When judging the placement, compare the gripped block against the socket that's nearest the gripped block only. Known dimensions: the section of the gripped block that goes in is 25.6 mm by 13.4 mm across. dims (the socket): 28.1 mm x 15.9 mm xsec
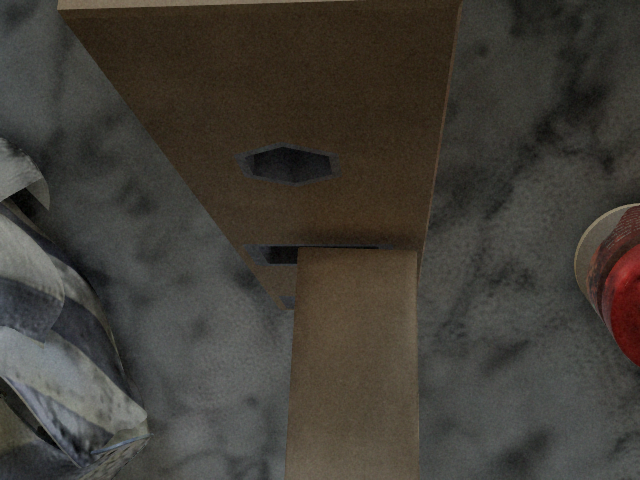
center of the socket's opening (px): [320, 255]
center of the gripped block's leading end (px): [356, 259]
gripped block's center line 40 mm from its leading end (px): [352, 443]
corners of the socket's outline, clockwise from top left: [257, 246], [378, 246], [379, 264], [268, 263]
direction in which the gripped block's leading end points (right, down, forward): [0.04, -0.91, 0.42]
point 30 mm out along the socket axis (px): [317, 381]
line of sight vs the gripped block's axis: 67°
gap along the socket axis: 4 mm
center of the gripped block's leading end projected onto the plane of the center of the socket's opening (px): [356, 242]
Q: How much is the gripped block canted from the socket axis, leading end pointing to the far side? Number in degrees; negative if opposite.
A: 8
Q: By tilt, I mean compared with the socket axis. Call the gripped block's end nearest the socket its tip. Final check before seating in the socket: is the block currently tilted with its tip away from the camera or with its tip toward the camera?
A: It is tilted with its tip 8° away from the camera.
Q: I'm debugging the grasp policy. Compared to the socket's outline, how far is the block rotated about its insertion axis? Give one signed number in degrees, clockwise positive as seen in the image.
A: 4°
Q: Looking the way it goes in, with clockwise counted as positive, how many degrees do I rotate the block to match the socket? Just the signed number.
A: -4
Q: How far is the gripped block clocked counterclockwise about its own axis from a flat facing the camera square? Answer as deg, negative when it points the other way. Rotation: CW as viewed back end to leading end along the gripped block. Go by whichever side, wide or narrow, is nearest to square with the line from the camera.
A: -1
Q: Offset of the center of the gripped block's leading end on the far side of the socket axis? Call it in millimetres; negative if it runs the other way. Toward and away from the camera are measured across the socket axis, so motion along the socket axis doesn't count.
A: -12
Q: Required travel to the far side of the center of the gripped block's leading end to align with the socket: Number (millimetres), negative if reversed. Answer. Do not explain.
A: 12
